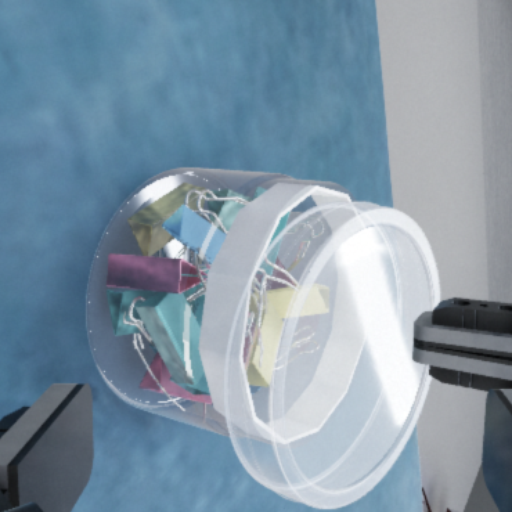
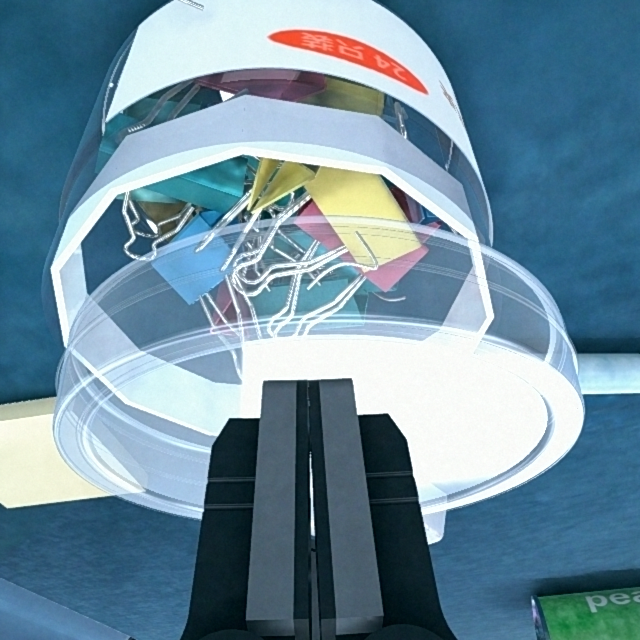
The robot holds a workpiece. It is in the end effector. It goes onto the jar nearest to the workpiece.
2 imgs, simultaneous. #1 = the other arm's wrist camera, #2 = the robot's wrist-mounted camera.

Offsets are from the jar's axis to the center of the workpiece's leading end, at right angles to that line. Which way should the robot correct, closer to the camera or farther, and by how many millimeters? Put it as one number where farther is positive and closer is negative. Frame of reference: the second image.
-5.6 mm

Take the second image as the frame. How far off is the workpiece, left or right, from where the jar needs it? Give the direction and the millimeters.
8.8 mm right

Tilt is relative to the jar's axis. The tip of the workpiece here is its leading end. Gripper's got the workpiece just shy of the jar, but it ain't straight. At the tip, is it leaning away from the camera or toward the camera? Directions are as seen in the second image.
Toward
